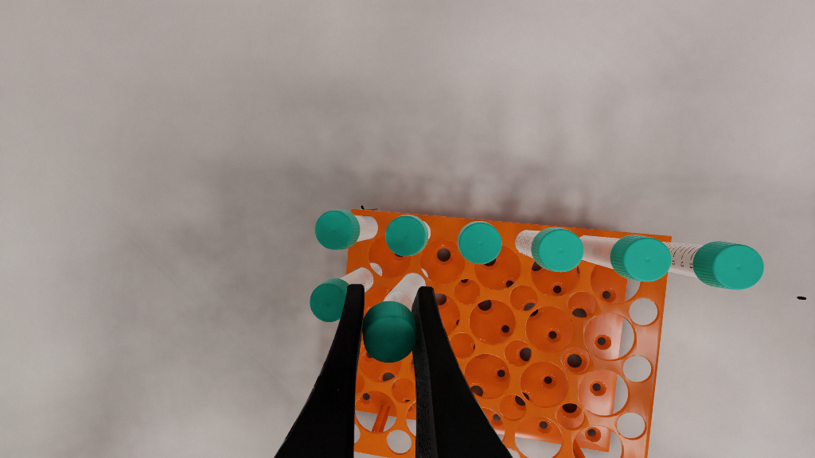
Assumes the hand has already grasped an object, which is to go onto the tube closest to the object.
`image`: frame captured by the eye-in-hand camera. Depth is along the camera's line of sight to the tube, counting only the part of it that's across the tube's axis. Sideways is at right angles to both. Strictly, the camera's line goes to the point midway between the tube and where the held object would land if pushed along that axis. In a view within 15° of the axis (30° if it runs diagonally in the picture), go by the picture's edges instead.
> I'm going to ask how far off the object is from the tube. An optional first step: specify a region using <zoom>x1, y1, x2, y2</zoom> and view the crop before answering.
<zoom>330, 260, 430, 360</zoom>
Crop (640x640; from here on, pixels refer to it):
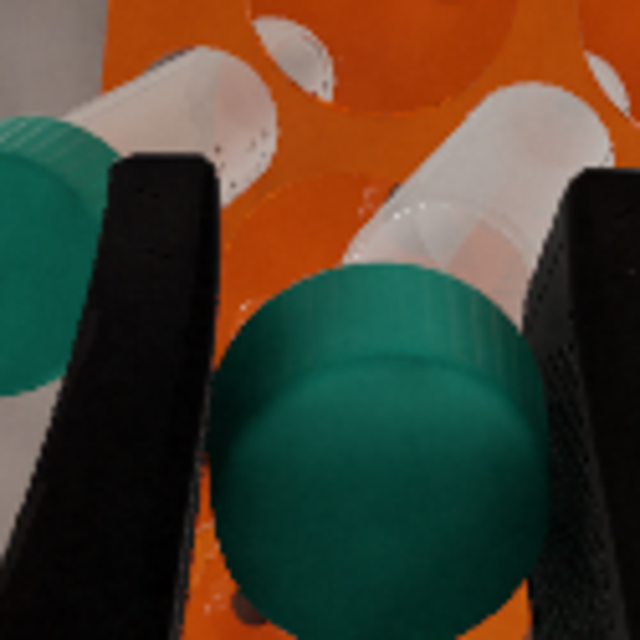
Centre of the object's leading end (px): (376, 416)
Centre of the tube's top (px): (441, 301)
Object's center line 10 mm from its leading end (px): (384, 498)
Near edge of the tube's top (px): (497, 210)
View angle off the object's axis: 27.7°
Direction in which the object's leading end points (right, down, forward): [-0.10, -0.19, 0.98]
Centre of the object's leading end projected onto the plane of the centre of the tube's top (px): (445, 303)

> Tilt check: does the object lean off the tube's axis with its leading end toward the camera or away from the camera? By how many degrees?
Toward, 2.0°

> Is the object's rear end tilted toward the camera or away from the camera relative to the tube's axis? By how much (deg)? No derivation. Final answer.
Away, 2.0°

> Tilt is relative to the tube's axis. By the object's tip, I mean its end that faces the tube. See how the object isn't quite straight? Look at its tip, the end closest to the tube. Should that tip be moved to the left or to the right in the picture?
Right
